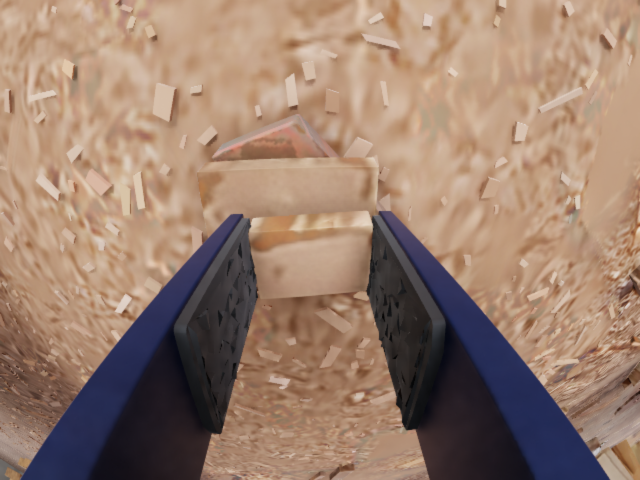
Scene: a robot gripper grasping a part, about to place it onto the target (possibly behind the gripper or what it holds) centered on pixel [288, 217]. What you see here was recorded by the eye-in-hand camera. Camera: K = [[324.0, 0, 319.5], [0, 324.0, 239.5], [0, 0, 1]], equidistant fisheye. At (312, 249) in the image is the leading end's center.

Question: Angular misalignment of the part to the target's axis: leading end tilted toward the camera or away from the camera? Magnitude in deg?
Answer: 1.7 deg away

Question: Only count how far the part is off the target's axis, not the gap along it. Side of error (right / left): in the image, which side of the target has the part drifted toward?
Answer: Right

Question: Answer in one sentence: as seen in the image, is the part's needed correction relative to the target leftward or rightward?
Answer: Its needed correction is leftward.

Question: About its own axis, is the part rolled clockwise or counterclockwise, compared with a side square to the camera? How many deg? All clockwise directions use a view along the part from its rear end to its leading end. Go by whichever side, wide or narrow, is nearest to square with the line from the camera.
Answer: 4.2 deg counterclockwise

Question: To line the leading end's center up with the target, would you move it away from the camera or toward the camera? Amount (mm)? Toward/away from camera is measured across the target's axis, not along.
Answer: 5 mm toward

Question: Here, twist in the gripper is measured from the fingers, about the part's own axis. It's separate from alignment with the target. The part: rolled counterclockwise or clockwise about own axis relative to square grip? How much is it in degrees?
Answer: 3.0 deg counterclockwise
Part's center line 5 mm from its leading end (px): (312, 259)
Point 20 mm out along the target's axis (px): (283, 256)
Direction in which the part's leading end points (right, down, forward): [-0.02, -0.53, 0.85]
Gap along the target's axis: 8 mm
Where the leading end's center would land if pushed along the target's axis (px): (312, 234)
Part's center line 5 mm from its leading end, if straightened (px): (311, 259)
